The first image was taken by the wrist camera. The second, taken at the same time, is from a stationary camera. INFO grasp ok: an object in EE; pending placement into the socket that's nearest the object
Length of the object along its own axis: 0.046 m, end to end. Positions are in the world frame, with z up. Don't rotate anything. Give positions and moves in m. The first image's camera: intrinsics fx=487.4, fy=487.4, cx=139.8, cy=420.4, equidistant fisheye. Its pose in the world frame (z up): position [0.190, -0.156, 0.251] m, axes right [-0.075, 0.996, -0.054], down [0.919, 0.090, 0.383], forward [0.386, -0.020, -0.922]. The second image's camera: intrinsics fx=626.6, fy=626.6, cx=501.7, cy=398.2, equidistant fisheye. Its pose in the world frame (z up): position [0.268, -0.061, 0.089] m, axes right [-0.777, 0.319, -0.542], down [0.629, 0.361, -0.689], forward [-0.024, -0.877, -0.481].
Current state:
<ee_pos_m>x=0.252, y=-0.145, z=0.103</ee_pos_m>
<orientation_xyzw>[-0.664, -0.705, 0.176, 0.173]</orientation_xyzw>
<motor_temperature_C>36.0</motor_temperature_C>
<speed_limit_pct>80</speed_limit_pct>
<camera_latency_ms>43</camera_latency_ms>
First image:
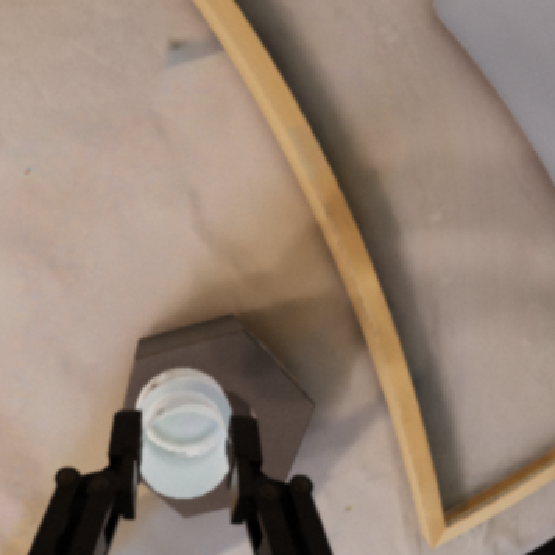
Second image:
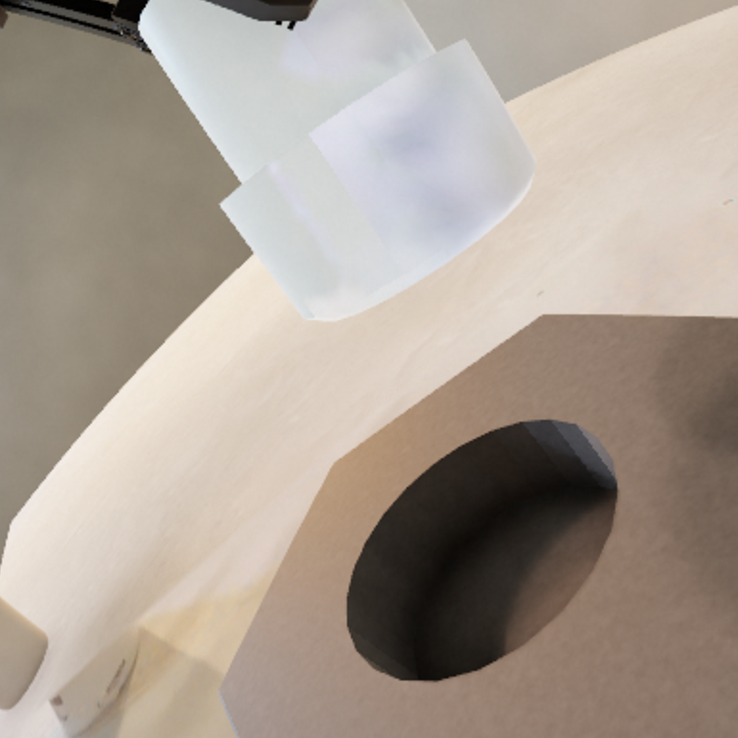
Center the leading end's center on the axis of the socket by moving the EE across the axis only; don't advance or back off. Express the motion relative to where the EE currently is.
x=0.020, y=0.018, z=0.000
